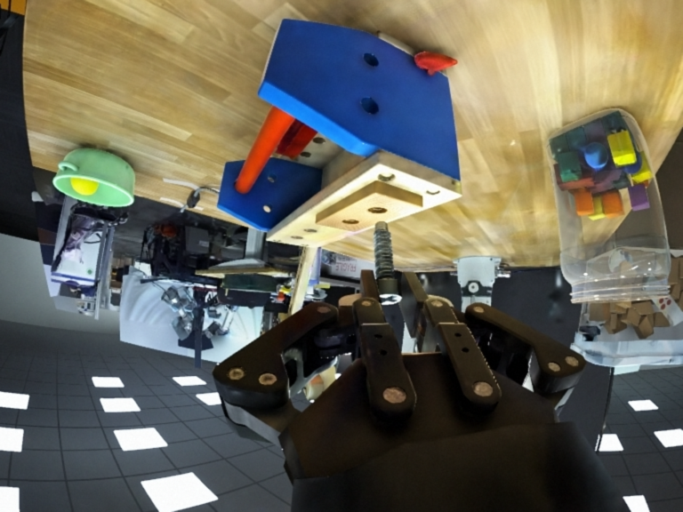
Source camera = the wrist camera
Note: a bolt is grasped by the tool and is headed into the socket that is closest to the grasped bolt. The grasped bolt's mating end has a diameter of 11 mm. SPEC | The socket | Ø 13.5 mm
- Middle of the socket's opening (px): (377,210)
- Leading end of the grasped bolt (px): (381,224)
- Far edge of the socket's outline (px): (377,213)
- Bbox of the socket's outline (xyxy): [368, 207, 387, 213]
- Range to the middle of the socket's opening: 20.9 cm
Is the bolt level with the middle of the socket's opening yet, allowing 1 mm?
No
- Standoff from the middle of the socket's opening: 12.5 mm
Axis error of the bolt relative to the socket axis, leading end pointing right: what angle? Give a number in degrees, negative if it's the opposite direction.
-5
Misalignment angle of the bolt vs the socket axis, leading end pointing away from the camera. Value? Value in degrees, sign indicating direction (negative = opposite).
+16
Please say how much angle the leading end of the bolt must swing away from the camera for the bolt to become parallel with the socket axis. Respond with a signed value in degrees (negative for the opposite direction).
-16
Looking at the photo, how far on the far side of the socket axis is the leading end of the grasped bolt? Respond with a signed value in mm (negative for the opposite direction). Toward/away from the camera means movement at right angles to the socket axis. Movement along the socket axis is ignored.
-10.0
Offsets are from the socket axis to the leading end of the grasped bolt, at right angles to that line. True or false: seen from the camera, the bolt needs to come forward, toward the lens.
False
